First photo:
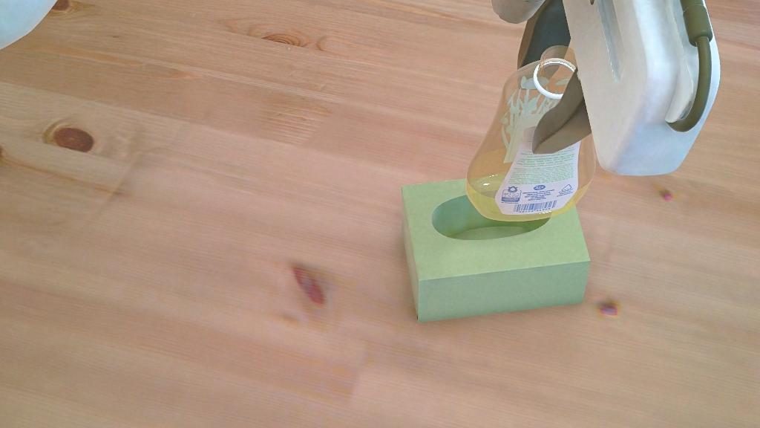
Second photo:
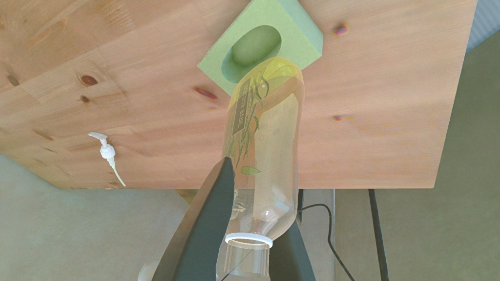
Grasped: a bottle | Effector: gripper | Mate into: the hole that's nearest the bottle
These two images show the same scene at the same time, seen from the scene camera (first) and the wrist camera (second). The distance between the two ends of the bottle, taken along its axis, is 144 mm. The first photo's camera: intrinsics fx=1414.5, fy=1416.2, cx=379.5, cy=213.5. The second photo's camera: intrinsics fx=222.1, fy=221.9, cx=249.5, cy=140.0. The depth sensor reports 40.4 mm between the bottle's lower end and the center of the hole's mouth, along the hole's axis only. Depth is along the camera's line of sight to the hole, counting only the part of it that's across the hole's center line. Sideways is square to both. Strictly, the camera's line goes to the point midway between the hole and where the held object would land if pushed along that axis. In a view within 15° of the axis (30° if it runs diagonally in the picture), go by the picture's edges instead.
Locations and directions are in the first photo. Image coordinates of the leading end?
[524, 195]
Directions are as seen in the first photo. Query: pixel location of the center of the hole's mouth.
[491, 214]
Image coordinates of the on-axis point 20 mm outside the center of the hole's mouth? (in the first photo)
[493, 195]
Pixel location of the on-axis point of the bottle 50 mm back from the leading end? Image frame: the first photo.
[535, 153]
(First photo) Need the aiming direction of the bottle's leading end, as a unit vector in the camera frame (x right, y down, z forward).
[-0.04, 0.48, 0.88]
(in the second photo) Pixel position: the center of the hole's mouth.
[248, 57]
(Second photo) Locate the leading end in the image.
[263, 84]
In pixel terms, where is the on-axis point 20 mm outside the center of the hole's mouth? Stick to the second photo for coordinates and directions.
[243, 67]
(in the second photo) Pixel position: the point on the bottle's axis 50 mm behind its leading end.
[259, 127]
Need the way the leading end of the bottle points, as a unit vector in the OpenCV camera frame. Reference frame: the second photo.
[0.10, -0.79, 0.60]
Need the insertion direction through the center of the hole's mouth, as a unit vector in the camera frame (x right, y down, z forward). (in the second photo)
[0.24, -0.72, 0.65]
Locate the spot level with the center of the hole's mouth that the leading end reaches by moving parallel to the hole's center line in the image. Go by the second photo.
[271, 61]
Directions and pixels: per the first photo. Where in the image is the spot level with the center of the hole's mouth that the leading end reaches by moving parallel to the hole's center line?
[520, 234]
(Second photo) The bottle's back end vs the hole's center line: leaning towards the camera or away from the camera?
Away
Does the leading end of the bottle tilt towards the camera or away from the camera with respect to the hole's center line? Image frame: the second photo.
Towards
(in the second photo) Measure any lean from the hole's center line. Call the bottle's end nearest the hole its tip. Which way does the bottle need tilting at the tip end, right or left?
Right
